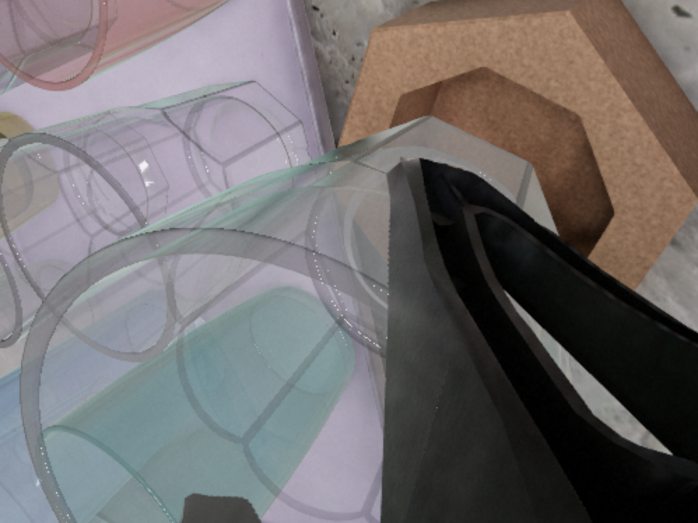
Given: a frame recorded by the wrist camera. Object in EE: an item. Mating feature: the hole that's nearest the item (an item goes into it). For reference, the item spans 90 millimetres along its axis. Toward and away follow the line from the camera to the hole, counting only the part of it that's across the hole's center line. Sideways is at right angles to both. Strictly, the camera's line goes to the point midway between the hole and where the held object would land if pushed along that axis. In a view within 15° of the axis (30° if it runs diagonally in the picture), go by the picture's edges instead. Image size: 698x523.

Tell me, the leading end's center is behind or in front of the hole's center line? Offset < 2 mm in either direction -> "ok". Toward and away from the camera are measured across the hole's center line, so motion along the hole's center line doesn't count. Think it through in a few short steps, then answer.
Leading end at [430, 244], hole at [484, 190]
Gap along the axis ≈ 38.7 mm
Pushed straight in, it lands at [491, 182]
Its miss has a component of 10.3 px toward the viewer
Scale that way ≈ 2.91 px/mm
Offset = 10.3 / 2.91 = 3.5 mm
Final answer: In front
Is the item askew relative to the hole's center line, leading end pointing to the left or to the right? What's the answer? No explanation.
Left
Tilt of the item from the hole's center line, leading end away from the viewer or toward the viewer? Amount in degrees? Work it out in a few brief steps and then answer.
If it were straight, the item would be seen about 40° from end-on
It's seen about 29° from end-on
Its rear end leans 40 - 29 = 11° toward the viewer, so its leading end points away from the viewer
Final answer: Away, 11 degrees
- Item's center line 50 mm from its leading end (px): [360, 351]
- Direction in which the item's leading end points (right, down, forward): [0.35, -0.35, 0.87]
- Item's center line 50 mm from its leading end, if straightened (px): [315, 362]
